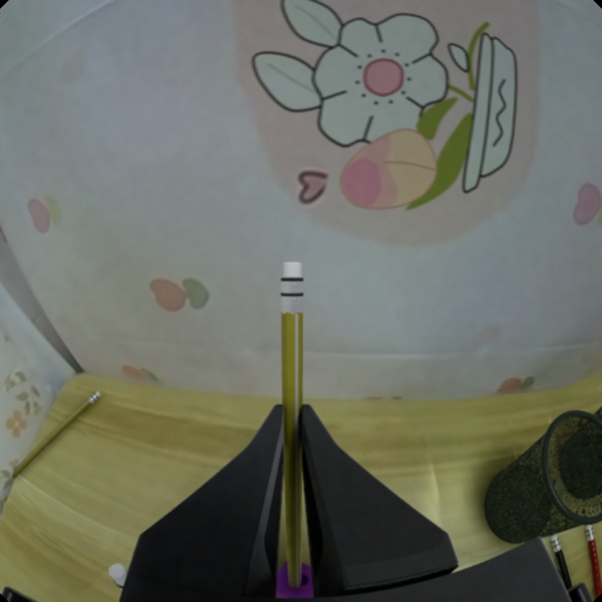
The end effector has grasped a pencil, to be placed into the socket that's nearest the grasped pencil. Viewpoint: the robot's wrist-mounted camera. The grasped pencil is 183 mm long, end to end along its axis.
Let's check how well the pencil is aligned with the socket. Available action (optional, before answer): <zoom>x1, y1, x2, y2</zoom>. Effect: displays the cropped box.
<zoom>220, 502, 320, 602</zoom>
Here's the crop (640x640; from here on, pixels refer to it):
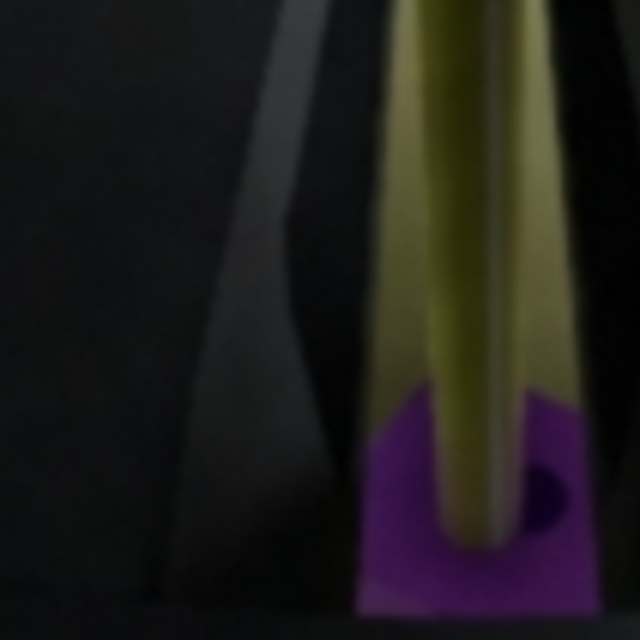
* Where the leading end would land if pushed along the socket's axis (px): (480, 523)
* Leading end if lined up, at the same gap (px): (523, 497)
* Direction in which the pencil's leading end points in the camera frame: [0.00, 1.00, 0.08]
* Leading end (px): (480, 522)
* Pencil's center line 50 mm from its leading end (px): (475, 241)
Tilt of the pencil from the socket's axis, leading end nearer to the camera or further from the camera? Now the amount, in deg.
Nearer, 5°
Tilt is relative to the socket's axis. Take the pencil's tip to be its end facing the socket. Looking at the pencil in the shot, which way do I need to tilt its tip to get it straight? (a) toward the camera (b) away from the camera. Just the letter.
b
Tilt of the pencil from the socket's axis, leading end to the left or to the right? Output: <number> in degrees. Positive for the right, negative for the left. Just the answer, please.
0
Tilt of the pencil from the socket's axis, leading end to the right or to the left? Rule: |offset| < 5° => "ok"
ok
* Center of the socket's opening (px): (523, 499)
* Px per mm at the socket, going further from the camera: 8.2
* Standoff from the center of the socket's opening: 0.0 cm
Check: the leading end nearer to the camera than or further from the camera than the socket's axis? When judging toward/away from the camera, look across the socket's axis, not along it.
Nearer
